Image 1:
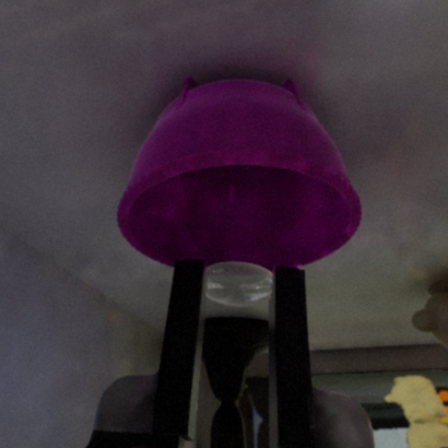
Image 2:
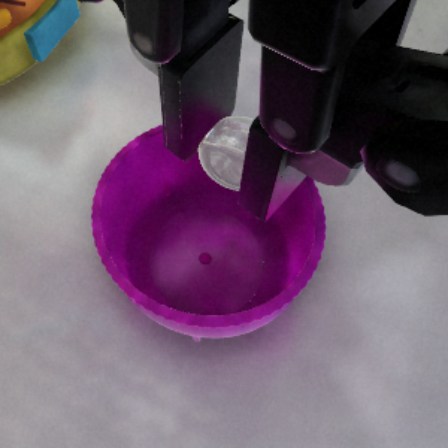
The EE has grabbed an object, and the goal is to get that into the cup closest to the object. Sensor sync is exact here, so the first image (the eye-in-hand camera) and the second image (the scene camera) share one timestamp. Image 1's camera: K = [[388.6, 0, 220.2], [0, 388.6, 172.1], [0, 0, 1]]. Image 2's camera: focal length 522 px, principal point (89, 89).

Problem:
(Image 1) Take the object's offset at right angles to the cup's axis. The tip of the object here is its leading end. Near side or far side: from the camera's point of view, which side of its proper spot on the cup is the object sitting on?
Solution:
Far side
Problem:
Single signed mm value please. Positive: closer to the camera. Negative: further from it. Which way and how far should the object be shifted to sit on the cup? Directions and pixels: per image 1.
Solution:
15.4
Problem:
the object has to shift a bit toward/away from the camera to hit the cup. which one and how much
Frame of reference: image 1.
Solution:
toward, 15.4 mm
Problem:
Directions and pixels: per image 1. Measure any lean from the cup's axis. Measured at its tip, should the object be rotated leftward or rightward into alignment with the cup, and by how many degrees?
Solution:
Leftward, 4°
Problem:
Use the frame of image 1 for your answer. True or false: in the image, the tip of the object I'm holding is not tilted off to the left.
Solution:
True
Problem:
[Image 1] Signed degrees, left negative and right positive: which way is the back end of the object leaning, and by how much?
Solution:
-4°
